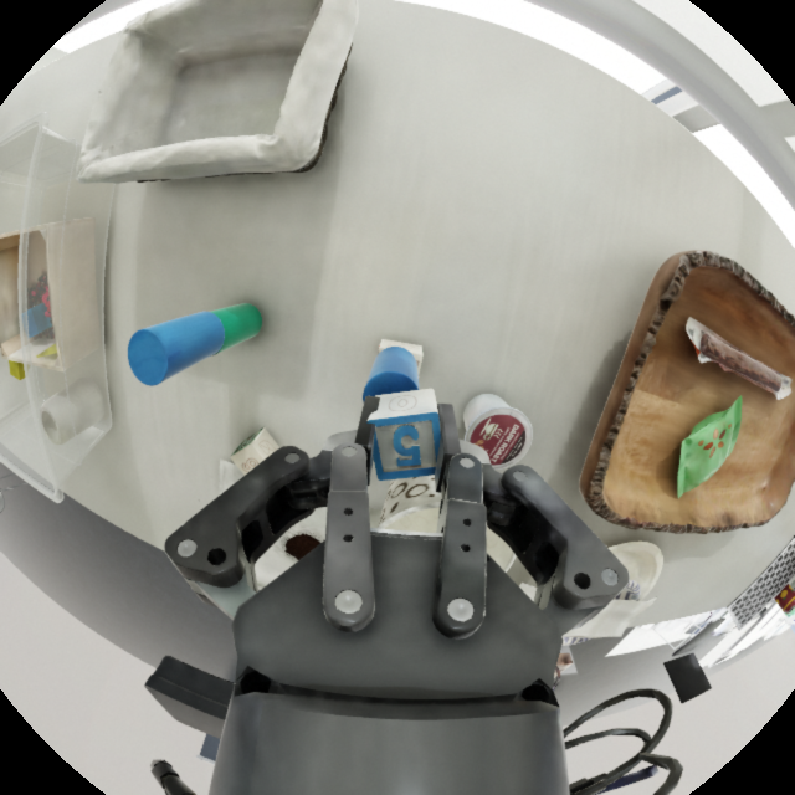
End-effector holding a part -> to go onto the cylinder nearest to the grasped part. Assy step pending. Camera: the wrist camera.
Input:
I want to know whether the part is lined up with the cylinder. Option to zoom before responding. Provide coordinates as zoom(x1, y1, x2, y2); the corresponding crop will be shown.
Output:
zoom(310, 370, 450, 510)
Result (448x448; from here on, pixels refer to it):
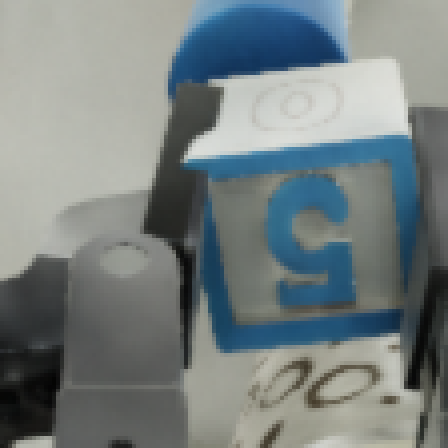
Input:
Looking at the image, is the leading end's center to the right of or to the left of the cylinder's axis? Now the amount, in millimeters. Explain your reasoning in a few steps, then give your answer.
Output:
Leading end at (312, 158), cylinder at (260, 92)
Gap along the axis ≈ 7.1 mm
Pushed straight on, it lands at (312, 140)
Its miss has a component of 54.7 px right
Scale that way ≈ 6.33 px/mm
Offset = 54.7 / 6.33 = 8.6 mm
Answer: Right, 8.6 mm
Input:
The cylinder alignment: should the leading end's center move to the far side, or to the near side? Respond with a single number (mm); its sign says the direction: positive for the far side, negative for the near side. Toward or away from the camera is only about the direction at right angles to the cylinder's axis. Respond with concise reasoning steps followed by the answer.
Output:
Leading end at (312, 158), cylinder at (260, 92)
Gap along the axis ≈ 7.1 mm
Pushed straight on, it lands at (312, 140)
Its miss has a component of 44.6 px to the far side
Scale that way ≈ 5.8 px/mm
Offset = 44.6 / 5.8 = 7.7 mm
Answer: -7.7
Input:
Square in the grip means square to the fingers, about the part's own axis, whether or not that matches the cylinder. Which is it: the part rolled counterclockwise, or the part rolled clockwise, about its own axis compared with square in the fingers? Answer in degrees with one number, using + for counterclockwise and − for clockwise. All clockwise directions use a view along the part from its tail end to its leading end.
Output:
13
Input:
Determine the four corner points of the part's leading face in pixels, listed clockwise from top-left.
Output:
(201, 80), (396, 56), (415, 231), (233, 251)
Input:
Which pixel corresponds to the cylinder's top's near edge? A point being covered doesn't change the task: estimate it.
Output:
(264, 3)
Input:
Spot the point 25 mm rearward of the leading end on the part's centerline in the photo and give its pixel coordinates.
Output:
(311, 236)
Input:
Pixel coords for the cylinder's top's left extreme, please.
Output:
(166, 86)
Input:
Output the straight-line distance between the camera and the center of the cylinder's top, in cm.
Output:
17.1 cm
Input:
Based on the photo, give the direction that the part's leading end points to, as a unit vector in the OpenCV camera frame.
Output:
[0.03, -0.36, 0.93]
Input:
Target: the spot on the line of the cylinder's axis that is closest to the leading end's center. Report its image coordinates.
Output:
(257, 109)
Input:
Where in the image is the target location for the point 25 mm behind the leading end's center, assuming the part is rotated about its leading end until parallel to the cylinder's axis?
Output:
(311, 236)
